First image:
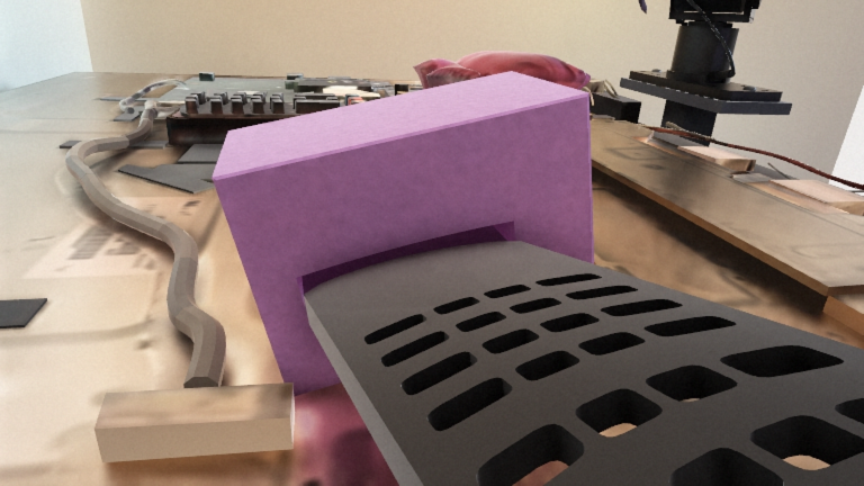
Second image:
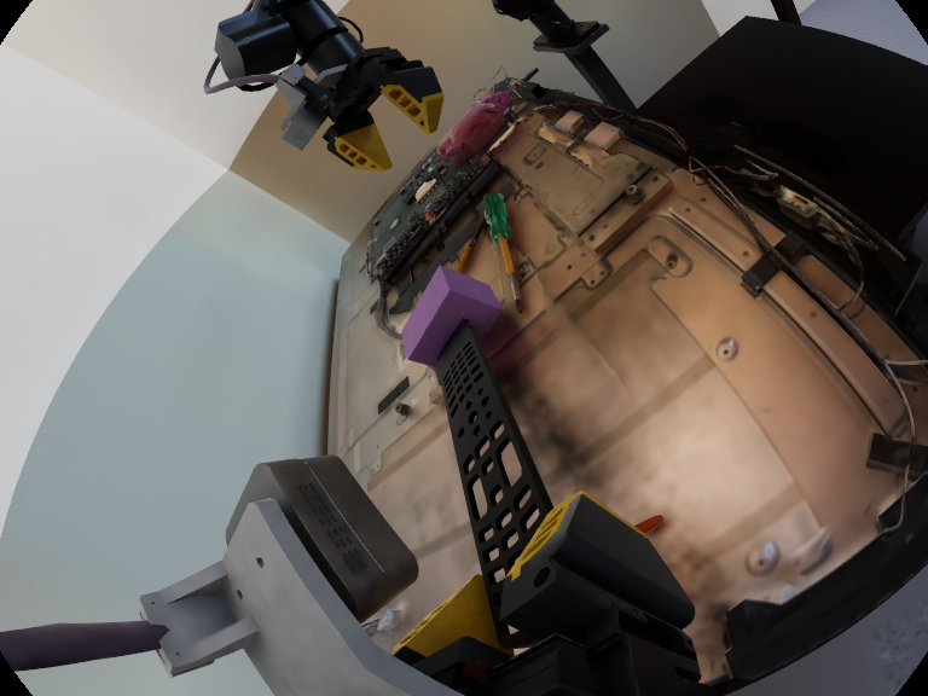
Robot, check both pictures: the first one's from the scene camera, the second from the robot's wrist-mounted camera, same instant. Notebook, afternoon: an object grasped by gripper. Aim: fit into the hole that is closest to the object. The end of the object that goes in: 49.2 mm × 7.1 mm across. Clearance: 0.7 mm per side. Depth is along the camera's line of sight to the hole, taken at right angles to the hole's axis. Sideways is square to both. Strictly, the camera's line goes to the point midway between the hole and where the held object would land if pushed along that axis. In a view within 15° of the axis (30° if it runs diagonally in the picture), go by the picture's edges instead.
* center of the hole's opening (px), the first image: [411, 261]
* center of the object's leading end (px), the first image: [409, 270]
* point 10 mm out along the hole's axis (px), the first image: [421, 281]
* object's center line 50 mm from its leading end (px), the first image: [531, 347]
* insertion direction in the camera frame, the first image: [-0.26, -0.39, 0.89]
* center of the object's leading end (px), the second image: [453, 342]
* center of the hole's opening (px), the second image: [452, 340]
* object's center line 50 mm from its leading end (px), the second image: [461, 370]
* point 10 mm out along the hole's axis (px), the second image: [454, 347]
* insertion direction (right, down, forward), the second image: [-0.24, -0.63, 0.74]
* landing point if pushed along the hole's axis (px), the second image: [452, 341]
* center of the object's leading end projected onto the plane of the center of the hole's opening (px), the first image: [407, 266]
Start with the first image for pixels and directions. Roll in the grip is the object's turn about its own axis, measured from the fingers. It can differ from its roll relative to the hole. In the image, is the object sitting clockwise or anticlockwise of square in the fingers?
anticlockwise
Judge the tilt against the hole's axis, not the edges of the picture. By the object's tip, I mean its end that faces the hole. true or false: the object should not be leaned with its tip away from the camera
true
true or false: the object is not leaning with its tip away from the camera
false
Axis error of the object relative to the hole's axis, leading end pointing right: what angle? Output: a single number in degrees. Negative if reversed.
-12.0
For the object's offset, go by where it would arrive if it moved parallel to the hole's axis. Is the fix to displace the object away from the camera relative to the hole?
No
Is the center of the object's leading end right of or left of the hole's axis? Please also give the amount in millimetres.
left, 1.4 mm
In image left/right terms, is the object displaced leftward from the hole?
Yes
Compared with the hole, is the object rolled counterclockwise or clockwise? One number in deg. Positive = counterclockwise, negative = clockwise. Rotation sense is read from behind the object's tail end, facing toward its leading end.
-5.0
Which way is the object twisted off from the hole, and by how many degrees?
Clockwise, 5.0°
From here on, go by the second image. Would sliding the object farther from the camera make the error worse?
Yes
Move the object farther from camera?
No
